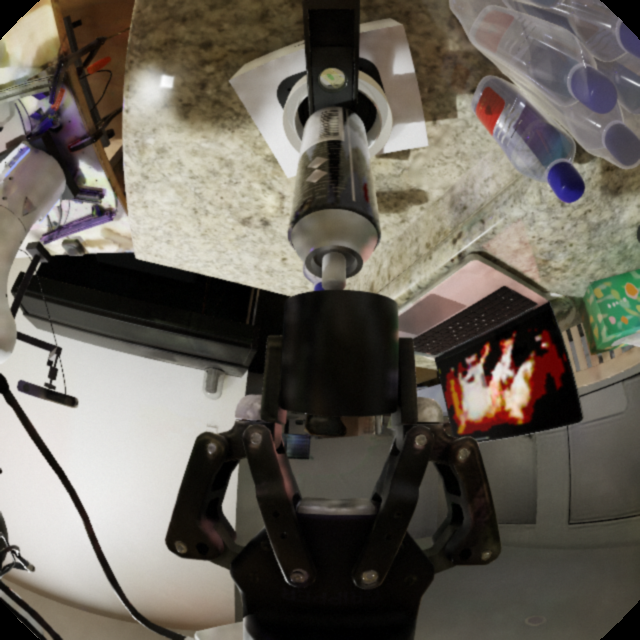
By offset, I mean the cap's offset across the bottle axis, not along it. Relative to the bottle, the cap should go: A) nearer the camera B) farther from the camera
B

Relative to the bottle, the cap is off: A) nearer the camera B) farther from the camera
A

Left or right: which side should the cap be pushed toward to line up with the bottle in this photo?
left

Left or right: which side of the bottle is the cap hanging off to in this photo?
right

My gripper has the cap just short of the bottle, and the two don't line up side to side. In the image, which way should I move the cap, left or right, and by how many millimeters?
Left, 4 mm

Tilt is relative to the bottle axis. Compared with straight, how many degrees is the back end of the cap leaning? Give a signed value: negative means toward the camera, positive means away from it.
+14°

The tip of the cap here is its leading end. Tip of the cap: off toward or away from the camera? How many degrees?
Toward, 14°

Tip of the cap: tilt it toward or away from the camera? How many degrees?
Away, 14°
